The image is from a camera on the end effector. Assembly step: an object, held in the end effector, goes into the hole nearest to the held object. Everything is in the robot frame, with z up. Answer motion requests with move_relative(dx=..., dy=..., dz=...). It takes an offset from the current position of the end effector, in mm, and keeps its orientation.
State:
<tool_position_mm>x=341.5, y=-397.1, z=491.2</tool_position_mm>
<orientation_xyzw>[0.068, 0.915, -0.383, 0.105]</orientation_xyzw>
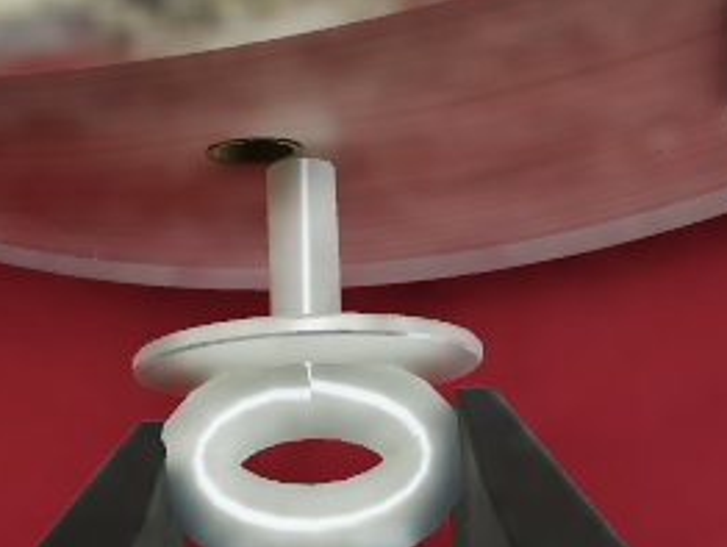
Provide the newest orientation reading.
[0.068, 0.915, -0.383, 0.105]
